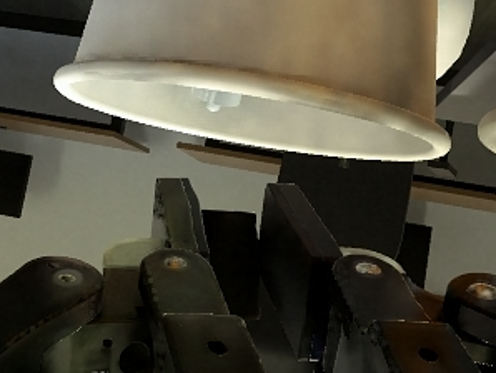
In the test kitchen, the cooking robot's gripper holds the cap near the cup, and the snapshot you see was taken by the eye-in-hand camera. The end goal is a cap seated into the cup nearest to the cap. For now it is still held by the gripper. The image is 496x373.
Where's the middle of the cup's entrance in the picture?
(244, 124)

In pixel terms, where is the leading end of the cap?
(222, 210)

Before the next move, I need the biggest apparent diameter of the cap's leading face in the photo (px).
68

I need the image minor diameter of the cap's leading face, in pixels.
2

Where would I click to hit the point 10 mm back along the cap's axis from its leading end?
(220, 255)

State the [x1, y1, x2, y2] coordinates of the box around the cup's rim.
[67, 80, 433, 159]

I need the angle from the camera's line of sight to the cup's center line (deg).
83

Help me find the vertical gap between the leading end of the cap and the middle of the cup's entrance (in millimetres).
20

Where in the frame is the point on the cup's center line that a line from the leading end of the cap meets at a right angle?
(229, 212)

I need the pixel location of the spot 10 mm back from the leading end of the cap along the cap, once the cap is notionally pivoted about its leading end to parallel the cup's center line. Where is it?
(214, 254)

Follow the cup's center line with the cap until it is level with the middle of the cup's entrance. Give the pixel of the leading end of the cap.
(236, 124)

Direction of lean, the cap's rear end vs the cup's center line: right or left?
right

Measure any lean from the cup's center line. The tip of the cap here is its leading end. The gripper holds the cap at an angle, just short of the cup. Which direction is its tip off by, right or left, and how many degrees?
Left, 8 degrees

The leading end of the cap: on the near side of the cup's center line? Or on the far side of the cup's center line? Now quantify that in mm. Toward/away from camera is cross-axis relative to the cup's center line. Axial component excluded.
Can't tell exactly from this view: probably between 5 mm to the near side and 8 mm to the far side. I'd look again from closer, or from another side.
